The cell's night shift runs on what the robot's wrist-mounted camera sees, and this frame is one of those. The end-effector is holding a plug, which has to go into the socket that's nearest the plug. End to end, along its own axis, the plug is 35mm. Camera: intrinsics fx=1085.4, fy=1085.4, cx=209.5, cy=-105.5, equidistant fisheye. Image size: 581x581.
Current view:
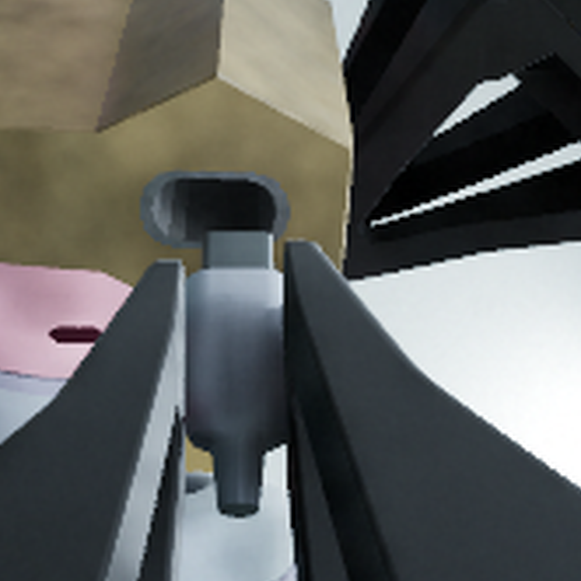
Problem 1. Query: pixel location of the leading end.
(237, 238)

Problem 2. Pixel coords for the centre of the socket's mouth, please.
(214, 211)

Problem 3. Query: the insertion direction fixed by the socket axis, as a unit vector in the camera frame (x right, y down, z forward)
[0.04, -0.29, 0.96]

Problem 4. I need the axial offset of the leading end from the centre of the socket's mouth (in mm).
5.7

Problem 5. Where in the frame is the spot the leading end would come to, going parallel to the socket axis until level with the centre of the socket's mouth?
(238, 211)

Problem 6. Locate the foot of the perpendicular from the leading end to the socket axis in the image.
(212, 238)

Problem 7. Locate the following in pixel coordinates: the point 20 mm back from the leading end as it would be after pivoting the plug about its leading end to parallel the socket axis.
(233, 349)

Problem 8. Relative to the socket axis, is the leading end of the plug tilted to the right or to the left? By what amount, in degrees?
2° left

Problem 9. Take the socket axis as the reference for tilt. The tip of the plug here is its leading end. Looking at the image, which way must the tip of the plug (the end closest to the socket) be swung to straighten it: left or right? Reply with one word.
right

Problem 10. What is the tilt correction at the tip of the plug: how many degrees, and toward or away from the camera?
17° away from the camera

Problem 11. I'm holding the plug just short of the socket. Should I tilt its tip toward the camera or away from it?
Away from the camera.

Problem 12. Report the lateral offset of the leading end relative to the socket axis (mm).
2.8
